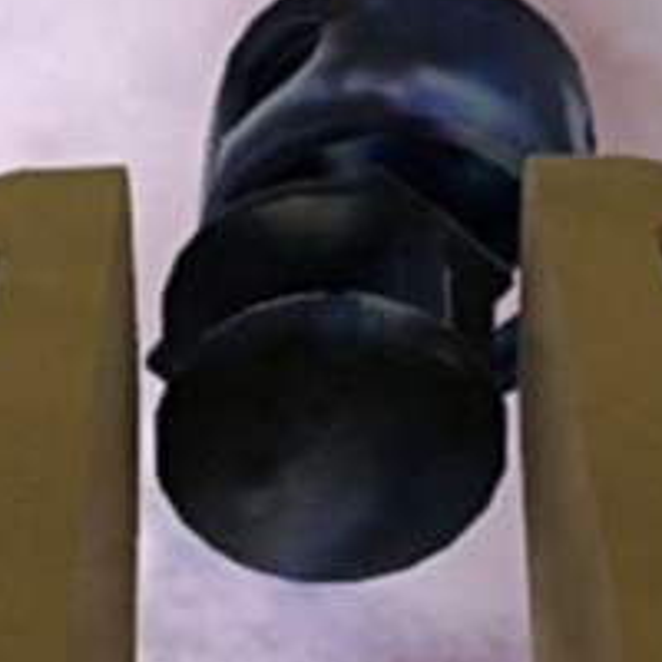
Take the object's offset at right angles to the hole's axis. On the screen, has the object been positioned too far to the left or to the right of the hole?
It has been positioned too far to the left.
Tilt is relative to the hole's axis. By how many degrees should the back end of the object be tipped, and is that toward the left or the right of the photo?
4°, toward the left.
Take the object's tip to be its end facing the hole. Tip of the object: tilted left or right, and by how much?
Left by 4°
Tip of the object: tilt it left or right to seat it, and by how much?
Right by 4°
